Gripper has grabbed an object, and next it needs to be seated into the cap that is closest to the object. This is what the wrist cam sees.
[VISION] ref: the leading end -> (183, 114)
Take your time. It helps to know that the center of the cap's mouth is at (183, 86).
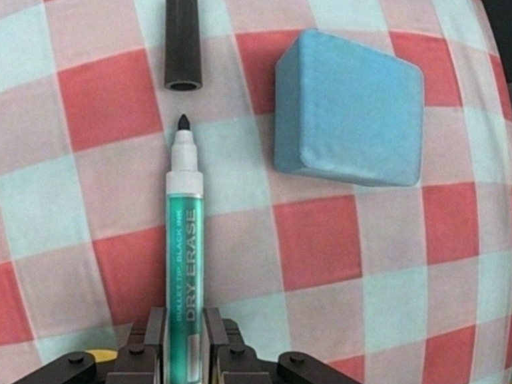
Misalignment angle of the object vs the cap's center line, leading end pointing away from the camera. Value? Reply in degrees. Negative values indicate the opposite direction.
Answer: 7

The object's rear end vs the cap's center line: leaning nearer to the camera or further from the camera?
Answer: nearer

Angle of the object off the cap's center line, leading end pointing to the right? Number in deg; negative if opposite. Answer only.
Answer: 0

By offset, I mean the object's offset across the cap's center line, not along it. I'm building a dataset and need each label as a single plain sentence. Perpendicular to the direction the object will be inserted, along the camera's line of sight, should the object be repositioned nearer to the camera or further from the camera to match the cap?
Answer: It should be repositioned nearer to the camera.

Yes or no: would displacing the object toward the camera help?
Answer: Yes
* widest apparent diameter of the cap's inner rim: 27 px
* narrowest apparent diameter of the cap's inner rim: 7 px
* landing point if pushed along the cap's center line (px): (183, 89)
